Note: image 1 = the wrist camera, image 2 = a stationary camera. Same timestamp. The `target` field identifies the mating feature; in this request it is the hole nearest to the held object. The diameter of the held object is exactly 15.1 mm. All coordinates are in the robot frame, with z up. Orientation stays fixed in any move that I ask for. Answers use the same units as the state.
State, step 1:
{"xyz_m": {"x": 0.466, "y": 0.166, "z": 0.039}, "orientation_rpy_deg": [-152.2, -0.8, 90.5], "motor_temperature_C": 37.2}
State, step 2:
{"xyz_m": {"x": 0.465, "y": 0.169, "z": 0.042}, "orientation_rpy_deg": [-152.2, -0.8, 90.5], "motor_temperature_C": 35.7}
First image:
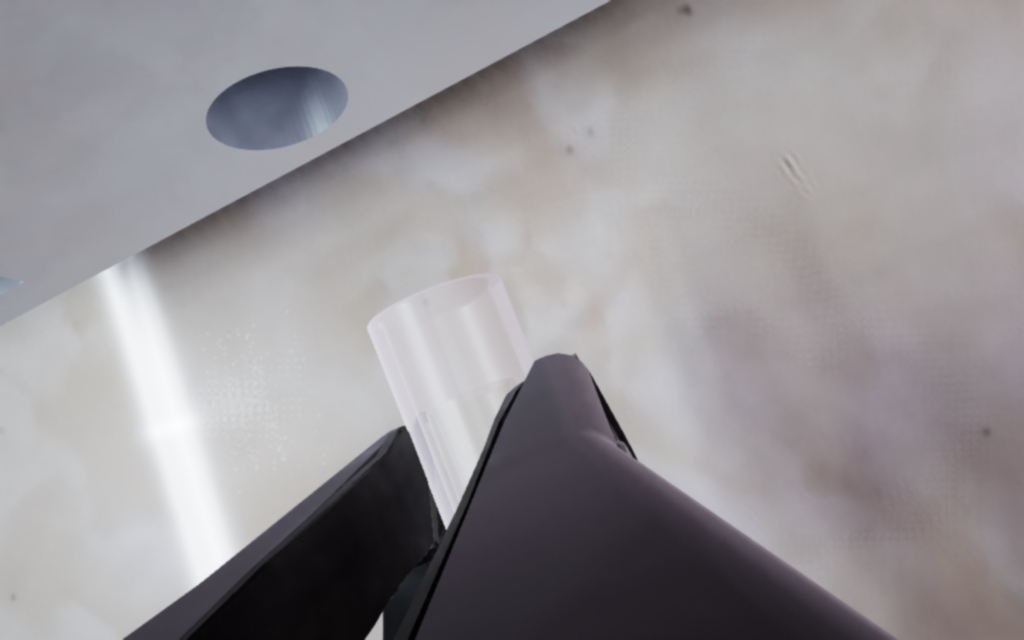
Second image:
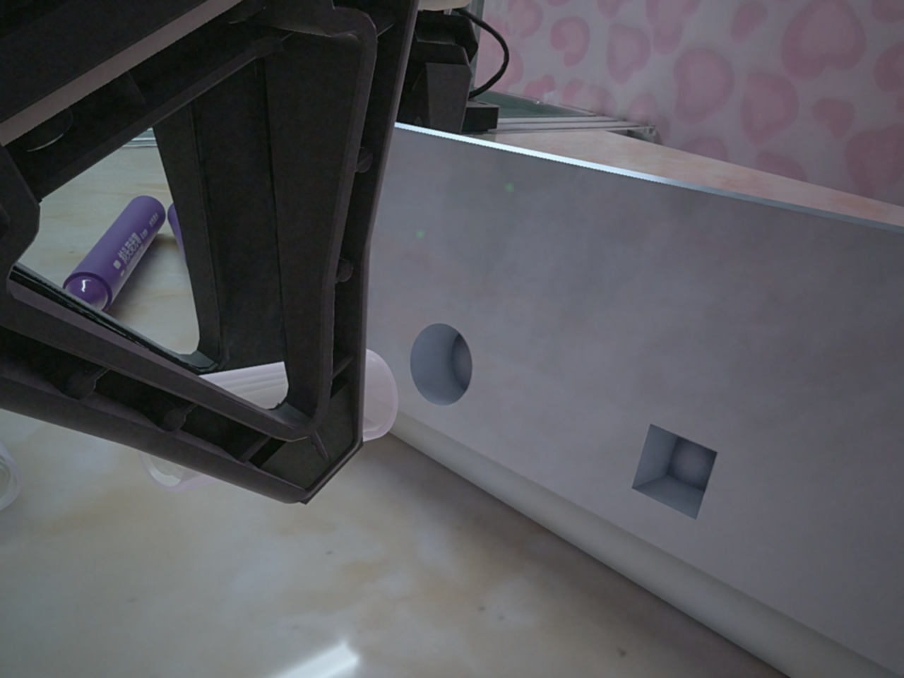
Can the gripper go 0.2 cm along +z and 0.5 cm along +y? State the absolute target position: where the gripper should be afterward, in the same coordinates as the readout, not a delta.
{"x": 0.465, "y": 0.174, "z": 0.044}
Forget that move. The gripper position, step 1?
{"x": 0.466, "y": 0.166, "z": 0.039}
